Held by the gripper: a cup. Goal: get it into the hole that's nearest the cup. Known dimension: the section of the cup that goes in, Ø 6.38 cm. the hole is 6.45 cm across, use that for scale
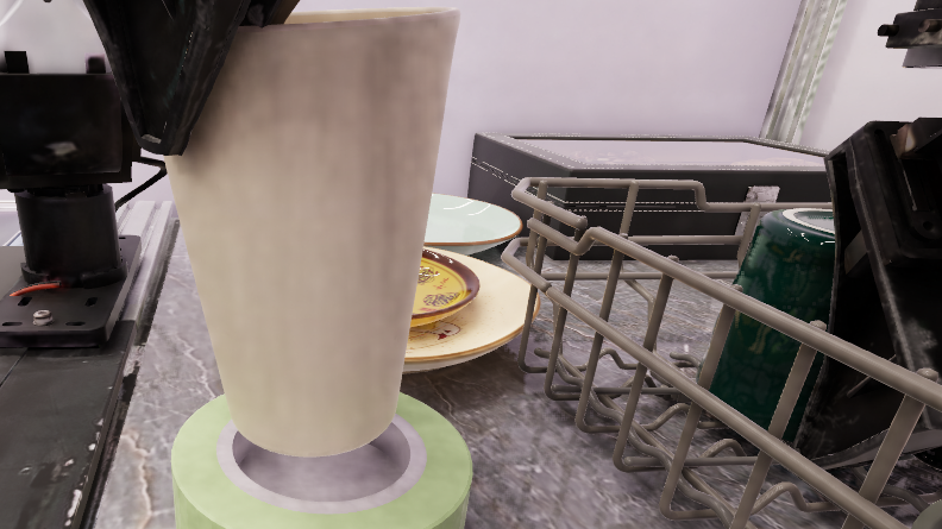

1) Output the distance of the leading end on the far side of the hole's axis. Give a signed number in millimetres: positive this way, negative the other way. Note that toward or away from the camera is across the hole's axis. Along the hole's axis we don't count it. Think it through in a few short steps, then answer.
Leading end at (313, 407), hole at (321, 444)
Gap along the axis ≈ 10.7 mm
Pushed straight in, it lands at (312, 432)
Its miss has a component of 11.5 px to the far side
Scale that way ≈ 1.51 px/mm
Offset = 11.5 / 1.51 = 7.6 mm
=> 7.6

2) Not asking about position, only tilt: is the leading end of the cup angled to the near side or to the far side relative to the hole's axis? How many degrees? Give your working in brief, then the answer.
Leading end at (313, 407)
50 mm back along its center line: (307, 283)
If it were straight, that would be at (317, 279)
The difference has a component of 3.6 px to the near side
At about 1.0 px/mm, that's 3.6 / 1.0 = 3.6 mm
Its top leans asin(3.6 / 50) = 4° that way, so its leading end points to the far side
=> 4° to the far side

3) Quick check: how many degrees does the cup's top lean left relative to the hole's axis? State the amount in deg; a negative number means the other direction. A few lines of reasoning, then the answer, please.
Leading end at (313, 407)
50 mm back along its center line: (307, 283)
If it were straight, that would be at (317, 279)
The difference has a component of 9.8 px left
At about 3.0 px/mm, that's 9.8 / 3.0 = 3.3 mm
Its top leans asin(3.3 / 50) = 4° that way, so its leading end points right
=> 4
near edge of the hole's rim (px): (319, 501)
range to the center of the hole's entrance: 23.5 cm
